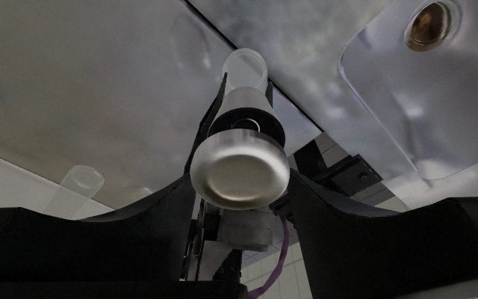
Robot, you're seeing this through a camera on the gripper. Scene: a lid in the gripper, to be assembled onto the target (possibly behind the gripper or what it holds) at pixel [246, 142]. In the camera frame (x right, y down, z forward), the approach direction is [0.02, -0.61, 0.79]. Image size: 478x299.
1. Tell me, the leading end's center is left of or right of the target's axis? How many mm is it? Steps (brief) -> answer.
Leading end at [239, 168], target at [246, 142]
Gap along the axis ≈ 29.3 mm
Pushed straight on, it lands at [240, 143]
Its miss has a component of 5.9 px left
Scale that way ≈ 1.26 px/mm
Offset = 5.9 / 1.26 = 4.7 mm
So: left, 4.7 mm

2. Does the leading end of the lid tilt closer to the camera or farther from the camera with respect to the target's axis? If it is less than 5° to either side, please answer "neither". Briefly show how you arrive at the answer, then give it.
If it were straight, the lid would be seen about 43° from end-on
It's seen about 44° from end-on
Its rear end leans 44 - 43 = 1° farther from the camera, so its leading end points closer to the camera
So: neither
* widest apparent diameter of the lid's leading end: 95 px
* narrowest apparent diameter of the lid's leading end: 69 px
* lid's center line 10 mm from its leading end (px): [239, 179]
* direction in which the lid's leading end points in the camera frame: [0.00, -0.63, 0.78]
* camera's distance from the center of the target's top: 17.0 cm
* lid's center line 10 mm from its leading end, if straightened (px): [239, 178]
